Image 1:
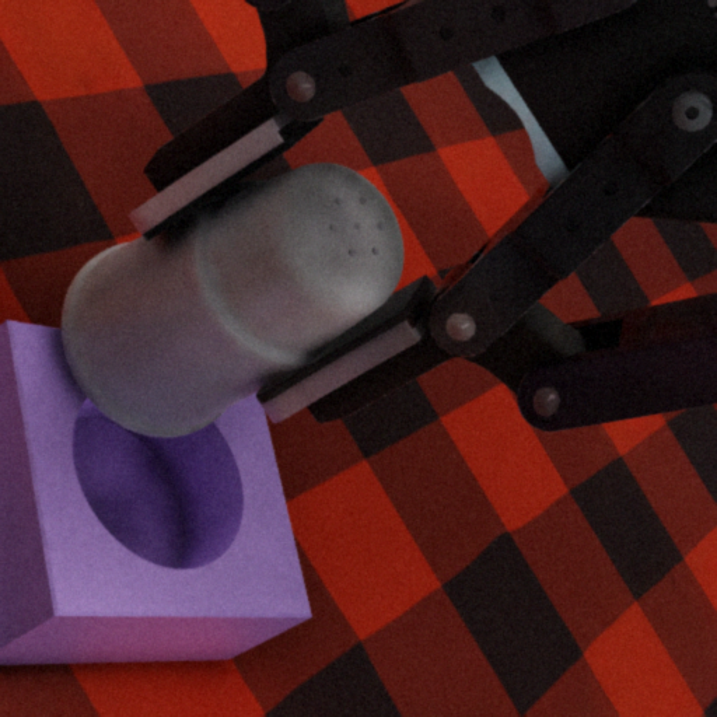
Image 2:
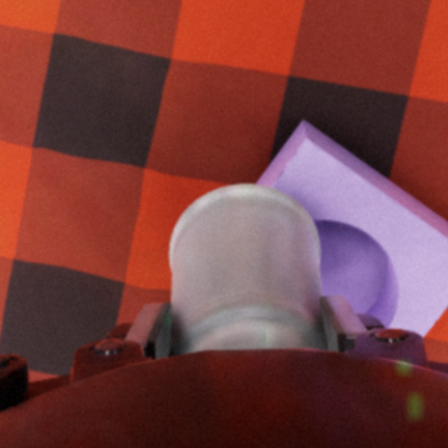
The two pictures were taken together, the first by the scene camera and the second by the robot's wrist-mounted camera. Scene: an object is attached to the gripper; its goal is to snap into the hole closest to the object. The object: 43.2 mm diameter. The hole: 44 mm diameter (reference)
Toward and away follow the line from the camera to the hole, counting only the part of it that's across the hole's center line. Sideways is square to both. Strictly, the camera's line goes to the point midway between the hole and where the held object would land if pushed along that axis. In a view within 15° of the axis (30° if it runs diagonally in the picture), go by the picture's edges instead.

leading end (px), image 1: (151, 341)
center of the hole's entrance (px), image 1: (161, 470)
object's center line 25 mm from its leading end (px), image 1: (214, 306)
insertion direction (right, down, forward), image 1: [-0.68, 0.44, 0.59]
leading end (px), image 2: (244, 249)
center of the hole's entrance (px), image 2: (323, 292)
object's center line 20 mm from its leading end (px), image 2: (246, 294)
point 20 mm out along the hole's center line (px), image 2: (328, 325)
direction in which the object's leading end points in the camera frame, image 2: [-0.01, -0.31, 0.95]
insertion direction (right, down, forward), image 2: [0.08, -0.09, 0.99]
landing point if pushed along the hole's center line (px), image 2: (245, 241)
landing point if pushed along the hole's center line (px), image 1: (134, 353)
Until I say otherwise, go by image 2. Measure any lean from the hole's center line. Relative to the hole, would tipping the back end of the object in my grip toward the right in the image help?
No
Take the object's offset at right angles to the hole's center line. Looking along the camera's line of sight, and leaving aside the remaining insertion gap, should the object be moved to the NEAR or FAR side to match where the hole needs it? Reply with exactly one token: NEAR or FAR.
FAR
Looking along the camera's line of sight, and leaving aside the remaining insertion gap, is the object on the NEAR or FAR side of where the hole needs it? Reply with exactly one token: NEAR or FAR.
NEAR
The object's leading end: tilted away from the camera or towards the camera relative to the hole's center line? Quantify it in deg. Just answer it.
12.9° towards
